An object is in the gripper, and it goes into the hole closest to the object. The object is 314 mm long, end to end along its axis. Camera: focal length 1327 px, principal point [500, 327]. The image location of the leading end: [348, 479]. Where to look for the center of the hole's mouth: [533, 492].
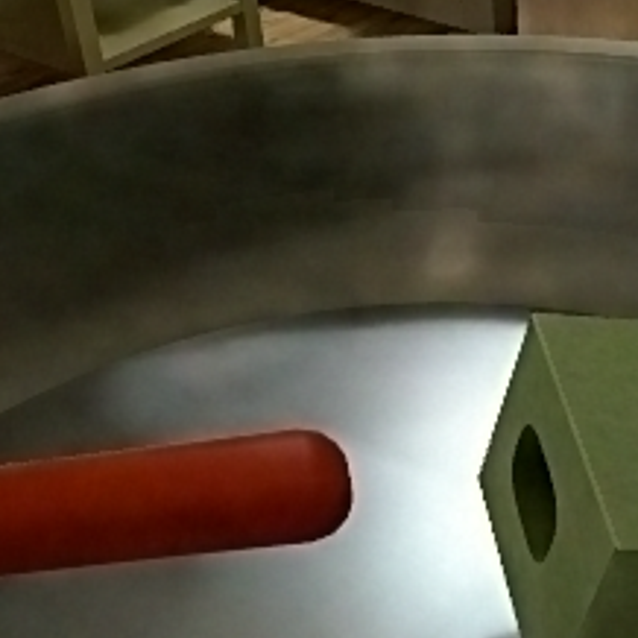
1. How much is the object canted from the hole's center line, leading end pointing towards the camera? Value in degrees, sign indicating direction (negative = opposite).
7
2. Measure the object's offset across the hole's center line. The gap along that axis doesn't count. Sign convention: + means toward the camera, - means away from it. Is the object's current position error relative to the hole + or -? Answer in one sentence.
The error is +.
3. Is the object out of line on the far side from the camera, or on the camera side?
On the camera side, 6.8 mm.
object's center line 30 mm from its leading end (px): [112, 507]
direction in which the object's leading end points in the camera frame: [0.97, -0.09, 0.22]
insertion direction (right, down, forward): [0.95, 0.06, 0.31]
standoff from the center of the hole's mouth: 28.3 mm
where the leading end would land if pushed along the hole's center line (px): [550, 484]
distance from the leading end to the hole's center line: 6.9 mm
